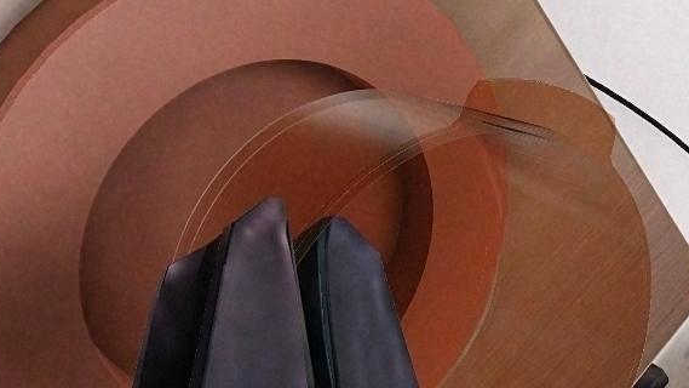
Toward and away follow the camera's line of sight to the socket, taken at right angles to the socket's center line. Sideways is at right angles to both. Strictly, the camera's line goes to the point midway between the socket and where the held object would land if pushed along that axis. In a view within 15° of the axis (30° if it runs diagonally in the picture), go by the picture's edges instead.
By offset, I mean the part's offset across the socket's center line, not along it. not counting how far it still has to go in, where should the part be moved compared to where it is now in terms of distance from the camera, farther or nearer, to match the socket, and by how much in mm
nearer, 5 mm

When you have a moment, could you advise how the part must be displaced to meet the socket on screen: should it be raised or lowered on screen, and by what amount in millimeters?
Lowered, 5 mm
